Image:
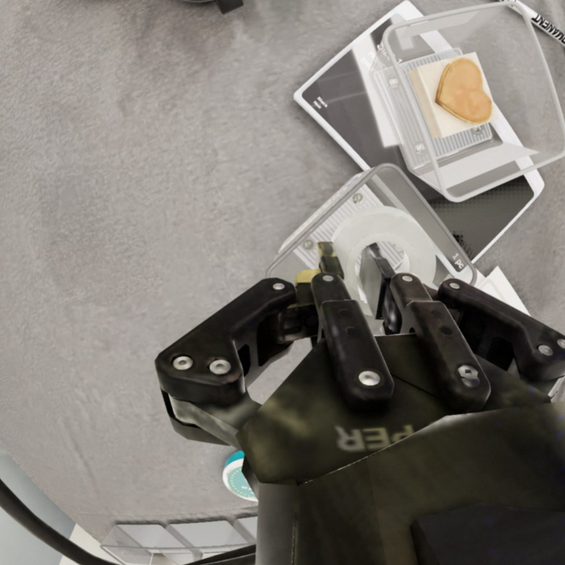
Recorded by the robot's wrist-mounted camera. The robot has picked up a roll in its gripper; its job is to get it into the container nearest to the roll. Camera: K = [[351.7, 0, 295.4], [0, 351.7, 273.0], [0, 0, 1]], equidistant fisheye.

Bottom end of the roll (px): (379, 255)
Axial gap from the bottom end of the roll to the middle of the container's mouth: 10 mm
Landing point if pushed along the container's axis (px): (374, 249)
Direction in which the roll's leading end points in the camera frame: [0.13, -0.38, 0.91]
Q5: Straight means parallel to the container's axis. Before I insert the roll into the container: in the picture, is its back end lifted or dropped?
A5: Dropped
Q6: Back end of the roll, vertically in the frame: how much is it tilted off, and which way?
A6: 3.0°, down
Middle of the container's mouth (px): (380, 278)
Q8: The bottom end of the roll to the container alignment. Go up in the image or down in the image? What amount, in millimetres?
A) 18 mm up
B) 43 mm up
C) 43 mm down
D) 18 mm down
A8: D
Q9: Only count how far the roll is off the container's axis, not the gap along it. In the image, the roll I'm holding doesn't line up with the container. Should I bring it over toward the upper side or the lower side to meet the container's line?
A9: lower
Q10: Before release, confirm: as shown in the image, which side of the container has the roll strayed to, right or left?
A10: Left
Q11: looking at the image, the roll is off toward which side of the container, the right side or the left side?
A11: the left side
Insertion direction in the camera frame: [-0.04, -0.34, 0.94]
